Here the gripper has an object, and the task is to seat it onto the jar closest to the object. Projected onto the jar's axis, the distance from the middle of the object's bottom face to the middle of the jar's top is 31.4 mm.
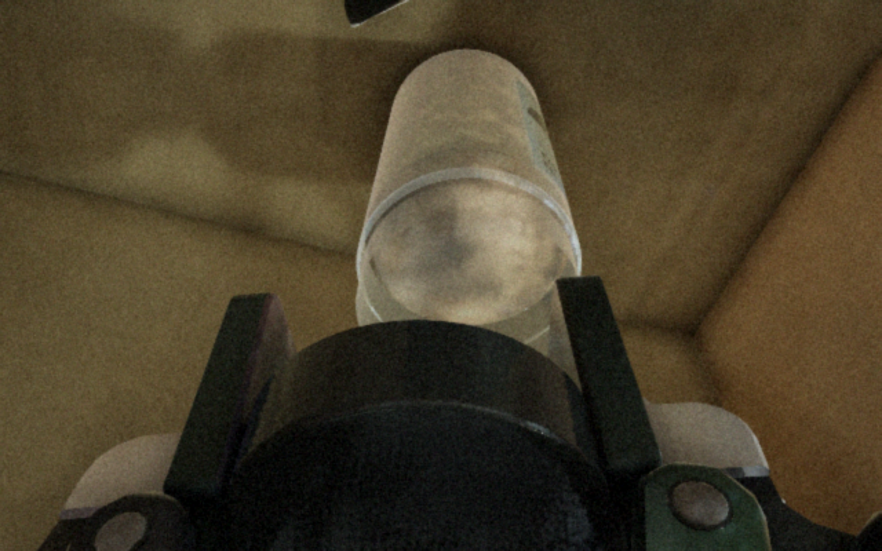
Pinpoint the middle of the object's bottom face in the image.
[422, 448]
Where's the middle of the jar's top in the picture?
[469, 313]
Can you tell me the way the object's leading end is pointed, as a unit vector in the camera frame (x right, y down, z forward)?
[0.01, -0.59, 0.81]
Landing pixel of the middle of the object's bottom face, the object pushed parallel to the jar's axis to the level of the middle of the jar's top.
[428, 302]
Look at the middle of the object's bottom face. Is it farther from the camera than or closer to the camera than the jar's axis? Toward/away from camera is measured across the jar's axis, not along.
Closer
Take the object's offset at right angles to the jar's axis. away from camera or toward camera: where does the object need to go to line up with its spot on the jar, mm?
away from camera, 2.3 mm
